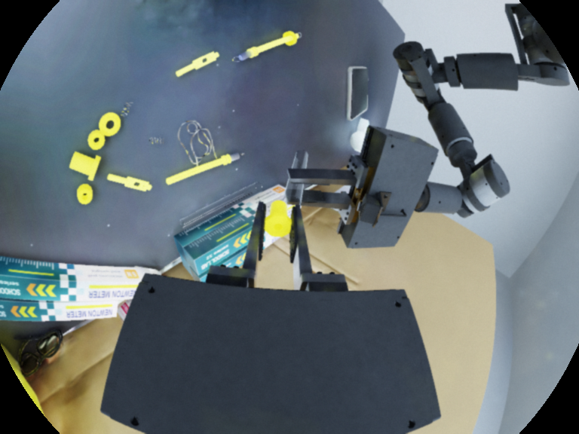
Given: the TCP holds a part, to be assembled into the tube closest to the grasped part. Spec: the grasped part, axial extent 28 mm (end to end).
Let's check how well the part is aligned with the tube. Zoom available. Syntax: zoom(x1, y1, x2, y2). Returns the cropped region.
zoom(220, 160, 320, 260)
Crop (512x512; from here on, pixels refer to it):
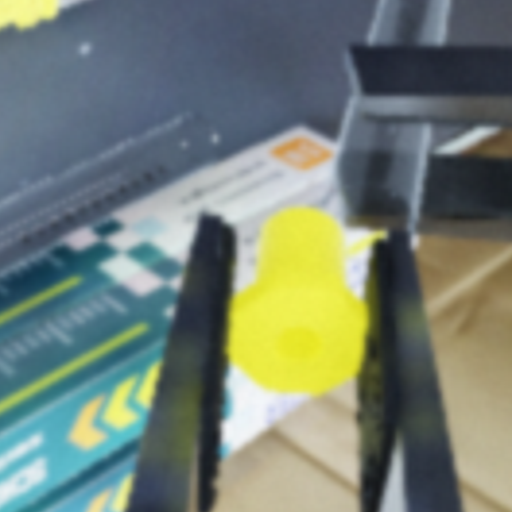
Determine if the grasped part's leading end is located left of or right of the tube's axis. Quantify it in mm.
left, 10.8 mm
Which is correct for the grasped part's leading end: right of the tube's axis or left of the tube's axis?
left
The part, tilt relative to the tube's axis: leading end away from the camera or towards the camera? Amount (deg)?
towards, 2.0°
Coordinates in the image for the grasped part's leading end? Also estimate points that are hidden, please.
[301, 241]
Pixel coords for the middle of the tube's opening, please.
[365, 224]
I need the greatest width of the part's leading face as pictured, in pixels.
87 px
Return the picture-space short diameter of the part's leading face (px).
69 px
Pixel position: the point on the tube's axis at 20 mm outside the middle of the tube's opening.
[352, 284]
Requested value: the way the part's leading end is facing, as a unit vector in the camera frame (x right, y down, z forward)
[-0.02, -0.64, 0.77]
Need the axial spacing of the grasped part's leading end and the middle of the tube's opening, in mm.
9.4 mm
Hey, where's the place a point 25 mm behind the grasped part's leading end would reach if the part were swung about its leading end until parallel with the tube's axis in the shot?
[277, 322]
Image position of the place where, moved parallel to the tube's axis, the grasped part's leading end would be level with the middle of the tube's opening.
[309, 214]
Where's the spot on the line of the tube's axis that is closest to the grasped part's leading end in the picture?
[359, 251]
